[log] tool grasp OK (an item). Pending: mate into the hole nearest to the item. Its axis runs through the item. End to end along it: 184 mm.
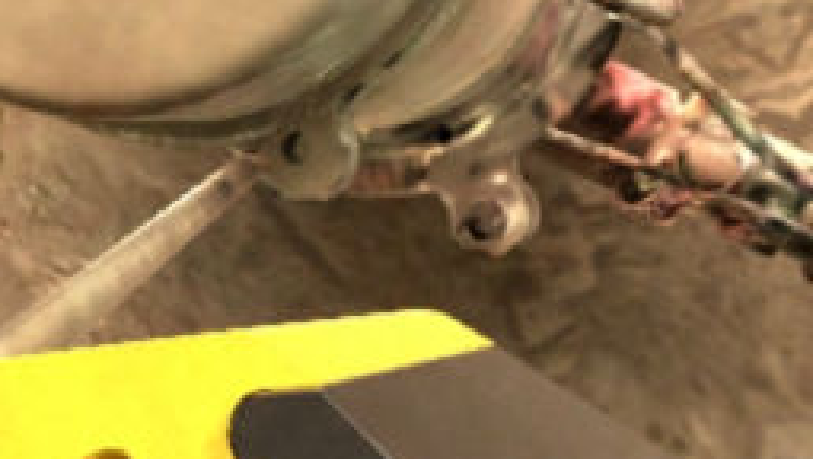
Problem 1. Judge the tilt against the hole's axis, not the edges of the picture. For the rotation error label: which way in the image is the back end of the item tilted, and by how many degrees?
Right, 7.1°

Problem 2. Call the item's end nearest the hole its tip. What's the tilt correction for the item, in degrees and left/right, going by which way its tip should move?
7.1° right

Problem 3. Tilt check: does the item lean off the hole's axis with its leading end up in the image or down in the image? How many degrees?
up, 5.0°

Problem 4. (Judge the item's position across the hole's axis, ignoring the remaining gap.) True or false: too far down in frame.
True

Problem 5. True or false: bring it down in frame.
False

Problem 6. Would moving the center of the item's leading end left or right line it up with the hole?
right

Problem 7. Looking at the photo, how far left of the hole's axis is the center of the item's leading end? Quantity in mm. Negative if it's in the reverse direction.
+7
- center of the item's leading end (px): [253, 164]
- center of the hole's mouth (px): [297, 148]
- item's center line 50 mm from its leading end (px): [201, 206]
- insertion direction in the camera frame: [0.27, -0.10, 0.96]
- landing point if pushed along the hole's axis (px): [259, 163]
